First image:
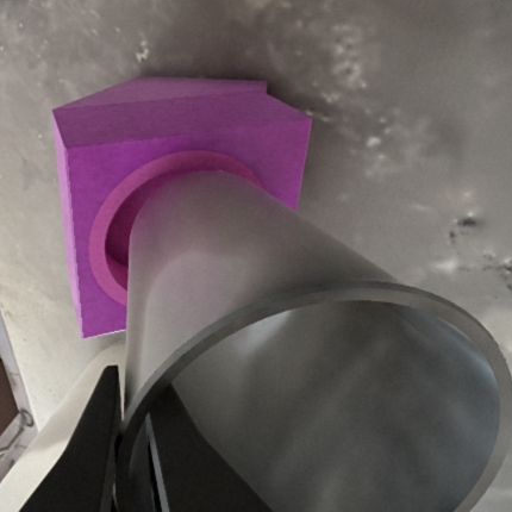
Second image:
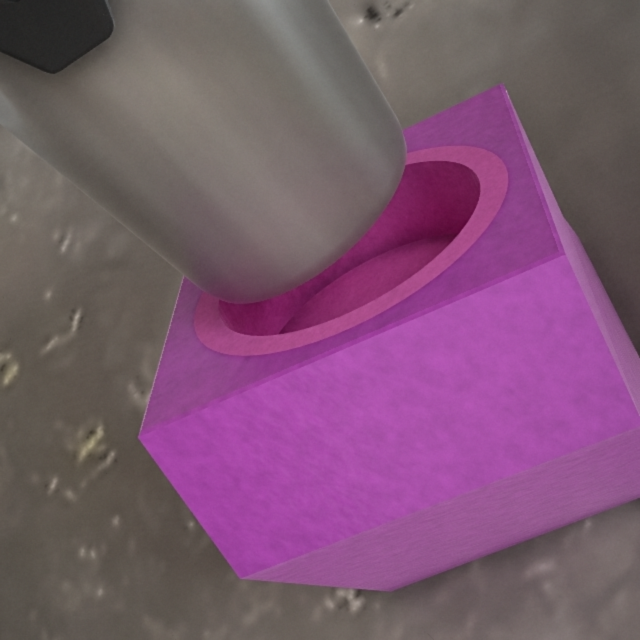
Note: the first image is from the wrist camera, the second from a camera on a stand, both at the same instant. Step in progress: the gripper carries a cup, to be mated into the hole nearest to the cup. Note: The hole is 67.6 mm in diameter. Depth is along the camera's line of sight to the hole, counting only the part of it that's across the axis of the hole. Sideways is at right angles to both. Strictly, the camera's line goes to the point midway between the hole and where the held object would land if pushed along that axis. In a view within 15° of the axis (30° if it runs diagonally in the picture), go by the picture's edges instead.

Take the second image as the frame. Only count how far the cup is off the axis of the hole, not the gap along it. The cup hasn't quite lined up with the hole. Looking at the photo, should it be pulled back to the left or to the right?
It should be pulled back to the right.

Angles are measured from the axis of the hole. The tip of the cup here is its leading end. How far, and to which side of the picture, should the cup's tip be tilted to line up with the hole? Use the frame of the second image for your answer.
10° to the left

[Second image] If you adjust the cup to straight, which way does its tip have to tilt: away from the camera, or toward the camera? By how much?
Toward the camera, 8 degrees

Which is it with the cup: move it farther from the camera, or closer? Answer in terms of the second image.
Move it closer to the camera, 5.9 mm.

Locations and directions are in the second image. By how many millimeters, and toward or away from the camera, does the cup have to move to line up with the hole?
5.9 mm toward the camera.
